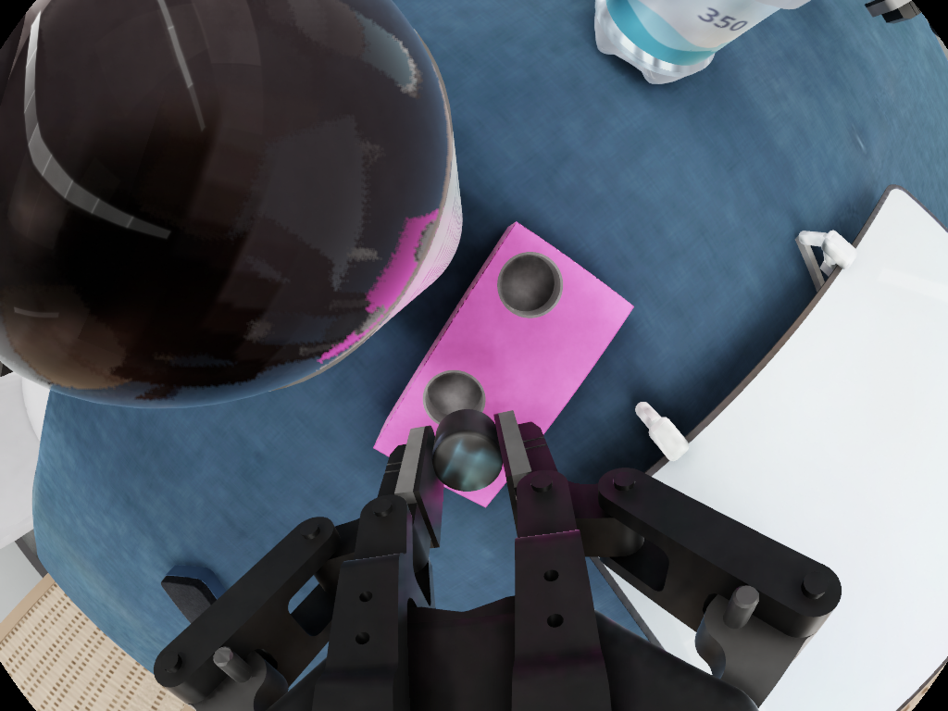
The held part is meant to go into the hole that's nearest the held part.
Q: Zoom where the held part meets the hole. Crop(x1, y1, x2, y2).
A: crop(410, 370, 580, 540)
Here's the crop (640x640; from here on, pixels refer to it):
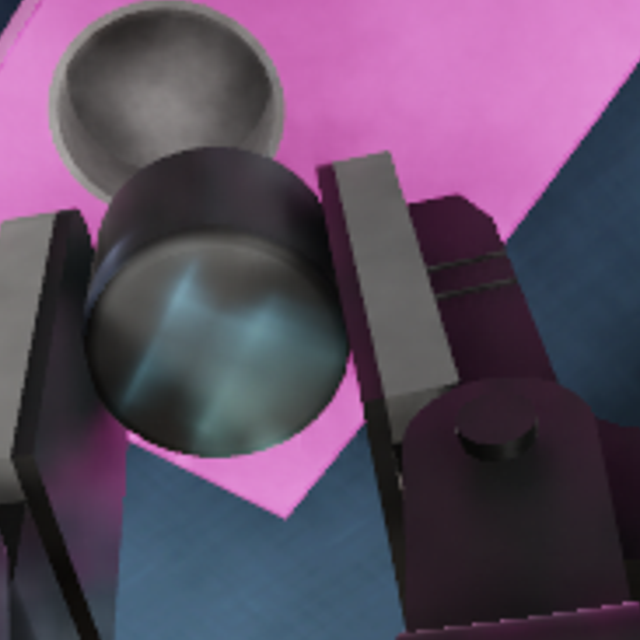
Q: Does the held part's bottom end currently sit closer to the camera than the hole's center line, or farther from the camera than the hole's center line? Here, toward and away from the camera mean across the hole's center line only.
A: Farther
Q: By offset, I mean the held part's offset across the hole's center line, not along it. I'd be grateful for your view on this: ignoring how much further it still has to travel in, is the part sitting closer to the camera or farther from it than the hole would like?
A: farther
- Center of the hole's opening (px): (166,112)
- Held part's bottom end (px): (215,255)
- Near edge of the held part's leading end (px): (220,145)
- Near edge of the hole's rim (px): (169,8)
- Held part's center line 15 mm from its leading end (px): (215,335)
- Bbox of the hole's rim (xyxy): [57, 8, 275, 211]
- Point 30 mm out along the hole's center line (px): (155,238)
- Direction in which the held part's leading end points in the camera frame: [-0.02, -0.25, 0.97]
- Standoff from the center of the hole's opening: 21.8 mm
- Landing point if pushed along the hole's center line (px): (215,163)
